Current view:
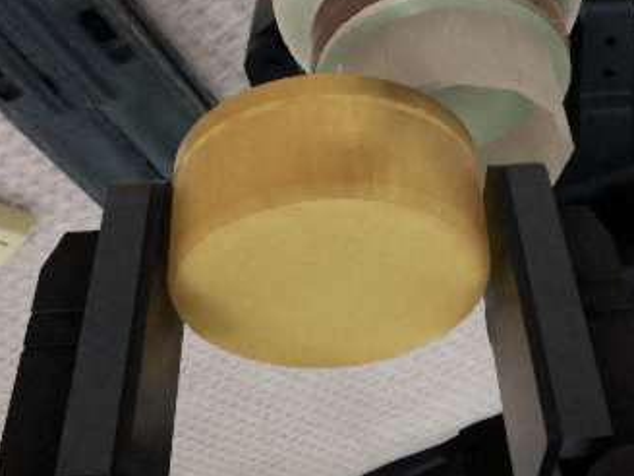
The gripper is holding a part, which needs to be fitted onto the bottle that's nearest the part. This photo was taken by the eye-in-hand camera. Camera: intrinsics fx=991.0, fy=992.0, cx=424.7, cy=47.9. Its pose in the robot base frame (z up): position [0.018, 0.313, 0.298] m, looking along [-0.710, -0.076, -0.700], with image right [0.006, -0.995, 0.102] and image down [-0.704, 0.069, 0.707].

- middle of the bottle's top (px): (454, 159)
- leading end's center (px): (328, 175)
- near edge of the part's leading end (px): (310, 73)
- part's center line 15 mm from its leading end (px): (331, 273)
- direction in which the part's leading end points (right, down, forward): [-0.09, -0.71, 0.70]
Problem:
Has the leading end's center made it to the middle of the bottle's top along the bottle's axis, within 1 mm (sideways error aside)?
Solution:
no
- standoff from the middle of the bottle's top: 4.4 mm
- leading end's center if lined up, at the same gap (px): (458, 184)
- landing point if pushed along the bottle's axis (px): (327, 149)
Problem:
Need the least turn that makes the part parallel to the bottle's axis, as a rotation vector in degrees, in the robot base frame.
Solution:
[0, 0, 0]
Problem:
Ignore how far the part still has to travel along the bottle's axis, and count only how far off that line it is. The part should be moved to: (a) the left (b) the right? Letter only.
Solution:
b
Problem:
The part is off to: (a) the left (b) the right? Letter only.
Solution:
a
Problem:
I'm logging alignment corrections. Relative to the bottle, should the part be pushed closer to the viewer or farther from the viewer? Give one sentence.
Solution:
It should be pushed farther from the viewer.
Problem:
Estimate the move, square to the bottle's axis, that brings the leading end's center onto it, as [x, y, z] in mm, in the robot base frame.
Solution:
[-4.2, -17.6, 0.0]
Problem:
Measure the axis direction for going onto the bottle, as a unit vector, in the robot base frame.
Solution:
[0.00, 0.00, -1.00]
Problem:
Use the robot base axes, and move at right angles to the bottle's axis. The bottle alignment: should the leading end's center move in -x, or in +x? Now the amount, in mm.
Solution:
-x, 4.2 mm
